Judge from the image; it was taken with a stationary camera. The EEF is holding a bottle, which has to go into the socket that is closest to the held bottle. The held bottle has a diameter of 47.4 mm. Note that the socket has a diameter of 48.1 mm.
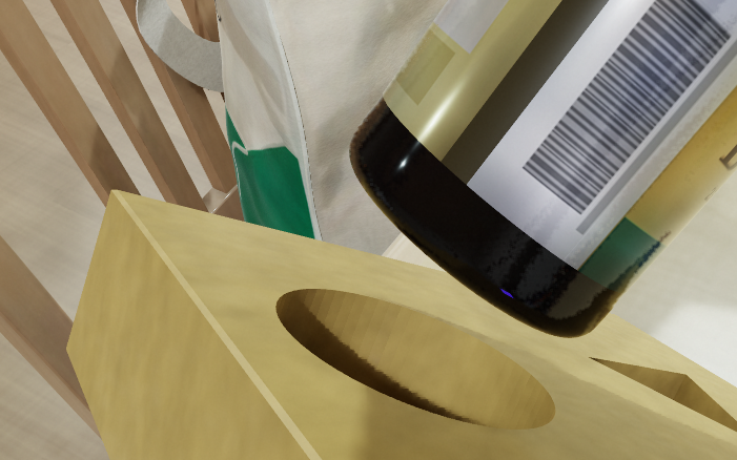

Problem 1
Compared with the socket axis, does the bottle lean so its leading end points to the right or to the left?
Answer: left
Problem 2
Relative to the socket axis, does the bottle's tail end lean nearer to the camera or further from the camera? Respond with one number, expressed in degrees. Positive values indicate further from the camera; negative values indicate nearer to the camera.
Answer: -4
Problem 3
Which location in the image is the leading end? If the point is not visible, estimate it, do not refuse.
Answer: [465, 246]
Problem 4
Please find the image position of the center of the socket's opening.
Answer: [420, 351]
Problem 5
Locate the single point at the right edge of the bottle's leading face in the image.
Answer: [576, 333]
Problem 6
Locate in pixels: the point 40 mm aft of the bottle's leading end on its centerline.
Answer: [637, 30]
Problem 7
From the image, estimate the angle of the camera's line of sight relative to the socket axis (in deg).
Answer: 73 degrees
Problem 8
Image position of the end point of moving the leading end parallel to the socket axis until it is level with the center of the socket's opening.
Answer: [421, 351]
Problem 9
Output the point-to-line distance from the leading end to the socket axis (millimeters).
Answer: 0 mm
